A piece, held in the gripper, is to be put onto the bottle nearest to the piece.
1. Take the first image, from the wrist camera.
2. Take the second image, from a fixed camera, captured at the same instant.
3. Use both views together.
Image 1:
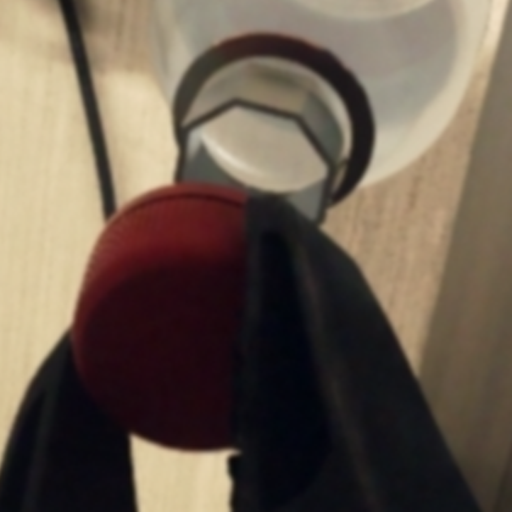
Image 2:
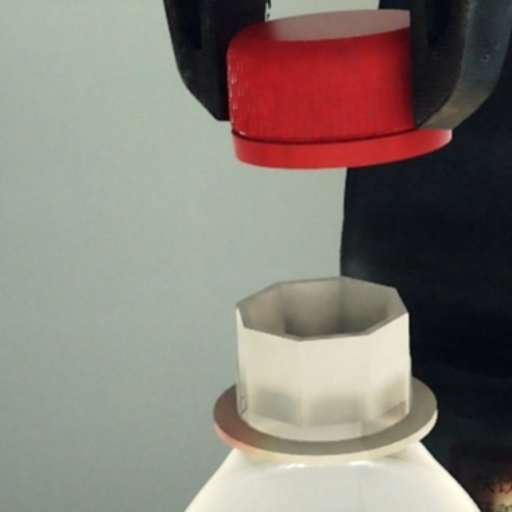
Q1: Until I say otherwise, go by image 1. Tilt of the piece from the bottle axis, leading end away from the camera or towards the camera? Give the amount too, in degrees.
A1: Away, 3°
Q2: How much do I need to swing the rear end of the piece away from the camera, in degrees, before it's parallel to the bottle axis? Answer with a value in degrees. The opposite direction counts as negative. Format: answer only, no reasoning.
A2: 3
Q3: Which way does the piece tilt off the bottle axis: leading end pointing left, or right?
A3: Left
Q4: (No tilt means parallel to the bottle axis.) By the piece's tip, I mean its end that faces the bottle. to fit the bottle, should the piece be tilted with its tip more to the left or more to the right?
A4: right
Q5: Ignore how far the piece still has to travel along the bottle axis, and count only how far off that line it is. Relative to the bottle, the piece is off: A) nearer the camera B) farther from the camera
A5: B
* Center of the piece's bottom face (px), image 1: [202, 284]
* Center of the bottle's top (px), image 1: [252, 174]
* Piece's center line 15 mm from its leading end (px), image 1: [188, 351]
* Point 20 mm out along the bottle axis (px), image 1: [224, 243]
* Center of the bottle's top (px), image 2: [321, 307]
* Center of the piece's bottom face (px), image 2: [343, 144]
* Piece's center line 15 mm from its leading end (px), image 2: [333, 38]
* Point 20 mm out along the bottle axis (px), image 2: [315, 177]
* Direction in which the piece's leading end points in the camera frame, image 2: [0.08, 0.96, 0.26]
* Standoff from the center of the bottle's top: 25.1 mm
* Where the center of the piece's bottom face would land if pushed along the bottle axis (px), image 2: [348, 308]
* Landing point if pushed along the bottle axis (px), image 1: [239, 194]
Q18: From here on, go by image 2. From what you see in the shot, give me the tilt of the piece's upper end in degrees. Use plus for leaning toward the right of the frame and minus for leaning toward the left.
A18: -3°
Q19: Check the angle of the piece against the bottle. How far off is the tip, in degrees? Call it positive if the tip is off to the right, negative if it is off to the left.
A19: +3°
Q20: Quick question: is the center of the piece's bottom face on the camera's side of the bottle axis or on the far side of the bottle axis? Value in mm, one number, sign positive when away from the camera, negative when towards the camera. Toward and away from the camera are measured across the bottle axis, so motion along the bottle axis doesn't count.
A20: -0.8
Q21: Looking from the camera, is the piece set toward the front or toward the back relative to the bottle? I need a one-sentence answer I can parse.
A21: It is set toward the front.
